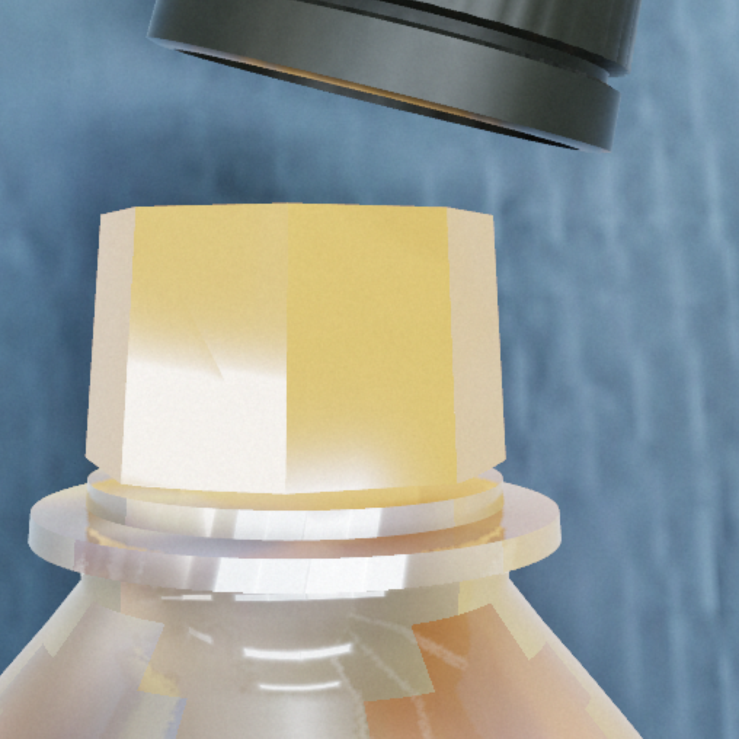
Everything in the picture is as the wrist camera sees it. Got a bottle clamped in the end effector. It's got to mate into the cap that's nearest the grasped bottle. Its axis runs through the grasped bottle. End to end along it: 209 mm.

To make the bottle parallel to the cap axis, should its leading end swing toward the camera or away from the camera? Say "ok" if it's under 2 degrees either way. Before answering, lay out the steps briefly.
If it were straight, the bottle would be seen about 94° from end-on
It's seen about 87° from end-on
Its tail end leans 94 - 87 = 7° toward the camera, so its leading end points away from the camera
Final answer: toward

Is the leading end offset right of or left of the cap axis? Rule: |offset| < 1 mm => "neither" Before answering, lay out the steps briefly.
Leading end at (296, 213), cap at (372, 98)
Gap along the axis ≈ 7.8 mm
Pushed straight in, it lands at (325, 87)
Its miss has a component of 49.0 px left
Scale that way ≈ 16.04 px/mm
Offset = 49.0 / 16.04 = 3.1 mm
Final answer: left
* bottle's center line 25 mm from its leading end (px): (296, 701)
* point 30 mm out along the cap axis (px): (253, 638)
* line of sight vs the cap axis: 89 degrees
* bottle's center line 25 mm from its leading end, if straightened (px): (191, 664)
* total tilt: 16 degrees
